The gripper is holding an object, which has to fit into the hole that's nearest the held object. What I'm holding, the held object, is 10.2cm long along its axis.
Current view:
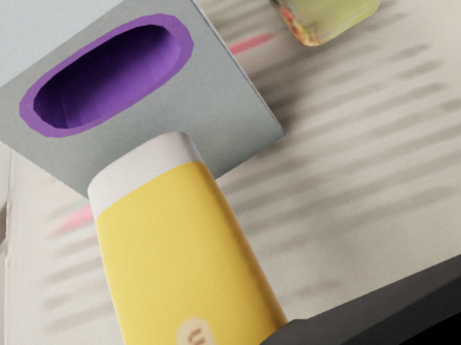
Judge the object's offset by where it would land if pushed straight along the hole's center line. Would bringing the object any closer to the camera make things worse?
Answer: No
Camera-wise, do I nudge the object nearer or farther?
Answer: nearer
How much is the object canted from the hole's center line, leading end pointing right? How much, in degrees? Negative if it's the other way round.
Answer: -1
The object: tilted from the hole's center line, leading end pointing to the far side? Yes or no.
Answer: No
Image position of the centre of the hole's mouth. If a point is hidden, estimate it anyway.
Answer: (107, 79)
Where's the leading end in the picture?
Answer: (138, 161)
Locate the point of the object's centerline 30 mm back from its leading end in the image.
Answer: (189, 293)
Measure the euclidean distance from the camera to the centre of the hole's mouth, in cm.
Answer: 10.7 cm
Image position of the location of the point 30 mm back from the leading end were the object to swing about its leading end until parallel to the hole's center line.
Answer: (184, 290)
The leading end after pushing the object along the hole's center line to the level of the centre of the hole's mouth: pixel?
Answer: (129, 136)
